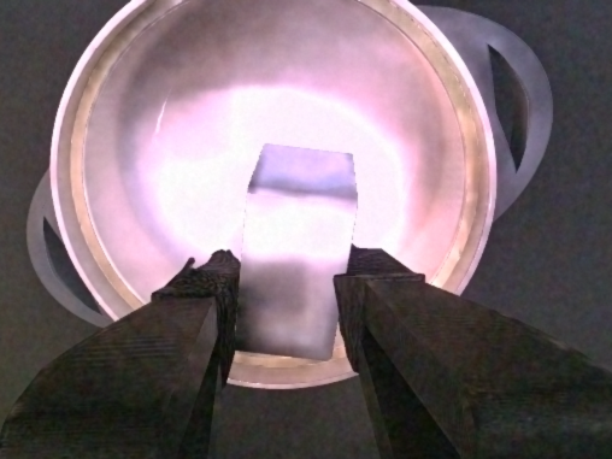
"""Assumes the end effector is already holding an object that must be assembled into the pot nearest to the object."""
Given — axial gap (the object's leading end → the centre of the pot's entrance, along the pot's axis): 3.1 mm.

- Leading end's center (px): (299, 219)
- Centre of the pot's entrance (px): (269, 206)
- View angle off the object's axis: 21 deg
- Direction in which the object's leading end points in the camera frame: [0.08, -0.47, 0.88]
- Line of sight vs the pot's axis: 20 deg
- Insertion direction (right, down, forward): [0.06, -0.45, 0.89]
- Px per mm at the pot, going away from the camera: 3.6
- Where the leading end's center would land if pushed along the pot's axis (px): (299, 215)
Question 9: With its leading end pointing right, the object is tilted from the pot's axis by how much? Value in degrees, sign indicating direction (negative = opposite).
+1
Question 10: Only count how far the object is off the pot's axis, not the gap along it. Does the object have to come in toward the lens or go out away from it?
in
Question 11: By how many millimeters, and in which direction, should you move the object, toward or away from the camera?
1.2 mm toward the camera
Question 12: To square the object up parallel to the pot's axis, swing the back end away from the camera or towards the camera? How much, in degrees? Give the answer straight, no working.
1 deg towards
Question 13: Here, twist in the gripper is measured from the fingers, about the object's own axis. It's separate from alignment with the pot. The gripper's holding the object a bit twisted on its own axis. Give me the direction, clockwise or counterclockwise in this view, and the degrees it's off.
Clockwise, 7°
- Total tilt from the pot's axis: 2 deg
